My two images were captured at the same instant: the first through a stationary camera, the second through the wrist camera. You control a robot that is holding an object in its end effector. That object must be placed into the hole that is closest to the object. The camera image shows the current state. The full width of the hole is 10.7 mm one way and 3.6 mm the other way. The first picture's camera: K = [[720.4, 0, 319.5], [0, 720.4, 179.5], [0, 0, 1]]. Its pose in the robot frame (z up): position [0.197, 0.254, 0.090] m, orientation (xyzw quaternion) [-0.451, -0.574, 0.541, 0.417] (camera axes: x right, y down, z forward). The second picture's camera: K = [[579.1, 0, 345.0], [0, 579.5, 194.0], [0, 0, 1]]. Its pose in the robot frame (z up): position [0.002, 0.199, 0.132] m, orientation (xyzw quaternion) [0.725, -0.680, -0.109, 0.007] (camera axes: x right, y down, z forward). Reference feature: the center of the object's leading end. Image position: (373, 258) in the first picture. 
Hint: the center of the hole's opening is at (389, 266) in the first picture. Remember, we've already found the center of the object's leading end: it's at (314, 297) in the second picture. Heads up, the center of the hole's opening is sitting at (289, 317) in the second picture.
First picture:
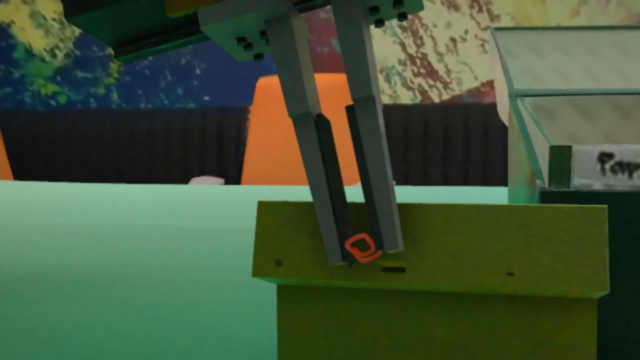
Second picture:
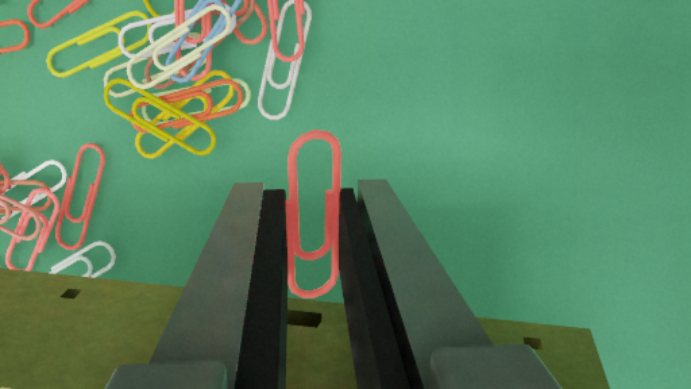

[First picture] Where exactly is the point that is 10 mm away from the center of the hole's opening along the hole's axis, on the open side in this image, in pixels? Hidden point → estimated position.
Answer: (385, 263)

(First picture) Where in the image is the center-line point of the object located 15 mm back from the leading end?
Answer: (363, 247)

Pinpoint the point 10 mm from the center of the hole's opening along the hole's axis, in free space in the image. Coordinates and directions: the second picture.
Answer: (286, 264)

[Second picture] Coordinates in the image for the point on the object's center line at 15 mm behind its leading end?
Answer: (312, 214)

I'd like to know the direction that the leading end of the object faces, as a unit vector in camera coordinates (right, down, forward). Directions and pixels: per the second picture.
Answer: [-0.02, 0.85, 0.52]

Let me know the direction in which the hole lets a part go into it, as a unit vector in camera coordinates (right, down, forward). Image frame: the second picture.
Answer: [-0.01, 0.90, 0.44]

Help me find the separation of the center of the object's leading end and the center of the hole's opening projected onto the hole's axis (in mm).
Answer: 5.9 mm

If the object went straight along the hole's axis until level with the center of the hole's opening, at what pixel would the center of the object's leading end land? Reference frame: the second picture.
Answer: (314, 328)

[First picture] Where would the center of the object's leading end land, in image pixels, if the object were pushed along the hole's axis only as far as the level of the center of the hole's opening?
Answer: (376, 260)

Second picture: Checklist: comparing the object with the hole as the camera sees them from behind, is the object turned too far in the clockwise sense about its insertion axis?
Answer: No

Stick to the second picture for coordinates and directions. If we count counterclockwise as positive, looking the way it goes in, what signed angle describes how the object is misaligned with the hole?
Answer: 29°

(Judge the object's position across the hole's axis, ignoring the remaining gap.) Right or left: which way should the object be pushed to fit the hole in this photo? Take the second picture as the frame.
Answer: It should be pushed to the left.

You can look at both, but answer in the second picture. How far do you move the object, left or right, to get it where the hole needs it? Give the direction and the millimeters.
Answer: 4.0 mm left

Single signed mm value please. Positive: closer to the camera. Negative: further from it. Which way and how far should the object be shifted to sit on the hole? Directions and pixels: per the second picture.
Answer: -3.0

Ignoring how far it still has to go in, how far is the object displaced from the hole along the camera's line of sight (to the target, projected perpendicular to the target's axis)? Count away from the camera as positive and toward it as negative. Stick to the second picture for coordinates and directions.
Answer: -3.0 mm

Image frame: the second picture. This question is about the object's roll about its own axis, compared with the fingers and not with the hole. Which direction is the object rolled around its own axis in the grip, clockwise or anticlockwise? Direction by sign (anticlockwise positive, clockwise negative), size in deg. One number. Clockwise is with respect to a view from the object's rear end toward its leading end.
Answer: +15

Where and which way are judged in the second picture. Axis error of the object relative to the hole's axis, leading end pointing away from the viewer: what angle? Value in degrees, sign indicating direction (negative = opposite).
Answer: +5

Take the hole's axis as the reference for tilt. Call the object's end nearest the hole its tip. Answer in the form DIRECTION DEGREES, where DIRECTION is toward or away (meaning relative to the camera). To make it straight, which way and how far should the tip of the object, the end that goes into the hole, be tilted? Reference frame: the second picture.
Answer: toward 5

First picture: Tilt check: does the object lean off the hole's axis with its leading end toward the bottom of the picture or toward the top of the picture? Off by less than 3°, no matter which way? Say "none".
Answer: Down

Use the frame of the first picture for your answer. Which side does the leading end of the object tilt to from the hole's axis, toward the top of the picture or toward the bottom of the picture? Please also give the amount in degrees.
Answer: Down, 5°
